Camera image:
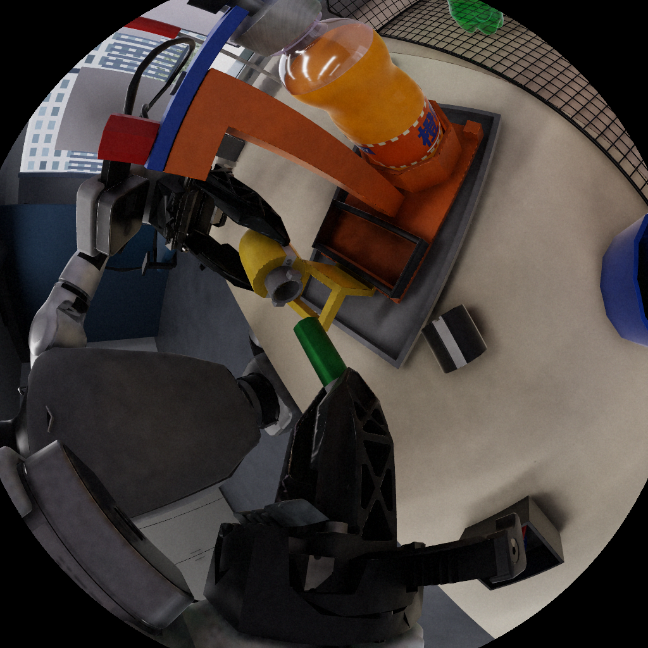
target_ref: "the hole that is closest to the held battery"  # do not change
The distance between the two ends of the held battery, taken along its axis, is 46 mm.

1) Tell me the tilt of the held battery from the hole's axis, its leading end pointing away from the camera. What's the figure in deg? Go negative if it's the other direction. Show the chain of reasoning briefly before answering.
If it were straight, the held battery would be seen about 61° from end-on
It's seen about 61° from end-on
Its rear end leans 61 - 61 = 0°
So: 0

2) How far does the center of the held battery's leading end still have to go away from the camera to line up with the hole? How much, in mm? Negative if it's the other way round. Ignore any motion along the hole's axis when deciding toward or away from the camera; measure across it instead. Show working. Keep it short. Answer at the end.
Leading end at [305, 324], hole at [287, 292]
Gap along the axis ≈ 22.3 mm
Pushed straight in, it lands at [288, 295]
Its miss has a component of 3.2 px further from the camera
Scale that way ≈ 1.03 px/mm
Offset = 3.2 / 1.03 = 3.1 mm
So: -3.1

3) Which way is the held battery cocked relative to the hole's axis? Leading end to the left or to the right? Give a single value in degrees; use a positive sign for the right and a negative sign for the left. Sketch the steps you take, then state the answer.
Leading end at [305, 324]
30 mm back along its center line: [331, 371]
If it were straight, that would be at [332, 371]
The difference has a component of 0.3 px to the left
At about 2.05 px/mm, that's 0.3 / 2.05 = 0.1 mm
Its rear end leans asin(0.1 / 30) = 0° that way
So: 0
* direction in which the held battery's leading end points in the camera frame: [-0.46, -0.76, 0.45]
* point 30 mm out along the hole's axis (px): [310, 333]
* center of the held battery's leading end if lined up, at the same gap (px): [304, 321]
